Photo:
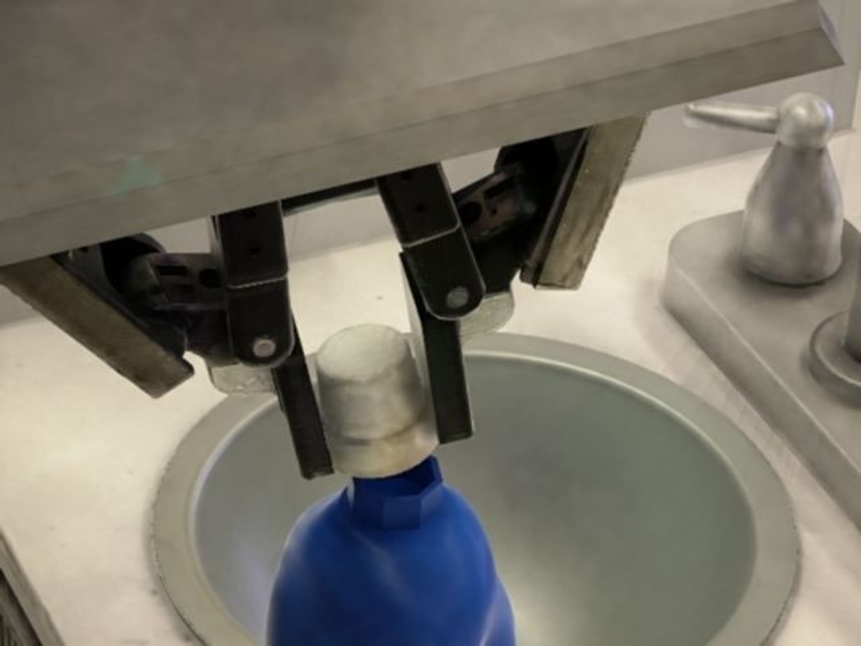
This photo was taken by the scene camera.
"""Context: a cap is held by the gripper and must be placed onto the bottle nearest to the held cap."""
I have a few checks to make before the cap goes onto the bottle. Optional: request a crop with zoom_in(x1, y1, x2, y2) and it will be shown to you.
zoom_in(290, 350, 510, 570)
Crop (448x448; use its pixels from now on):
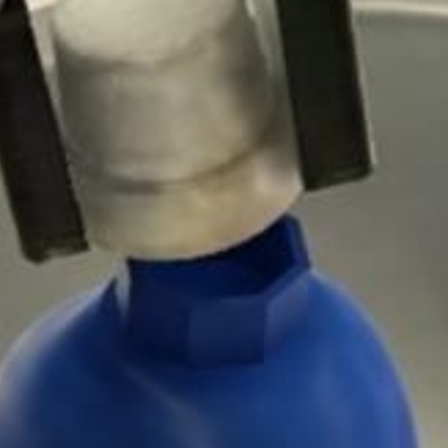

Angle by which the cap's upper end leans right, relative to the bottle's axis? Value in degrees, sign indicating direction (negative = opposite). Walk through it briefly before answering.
Bottom at (185, 183)
20 mm back along its center line: (152, 30)
If it were straight, that would be at (191, 25)
The difference has a component of 39.4 px left
At about 10.14 px/mm, that's 39.4 / 10.14 = 3.9 mm
Its upper end leans asin(3.9 / 20) = 11° that way, so its bottom points right
So: -11

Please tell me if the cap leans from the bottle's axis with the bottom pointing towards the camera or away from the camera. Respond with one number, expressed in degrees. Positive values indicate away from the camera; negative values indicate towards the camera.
2

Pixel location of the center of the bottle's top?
(214, 247)

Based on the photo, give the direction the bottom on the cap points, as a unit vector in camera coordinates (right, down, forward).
[0.15, 0.78, 0.60]

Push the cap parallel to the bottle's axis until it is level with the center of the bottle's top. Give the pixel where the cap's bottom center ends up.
(182, 246)

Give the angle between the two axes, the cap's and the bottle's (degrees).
11°
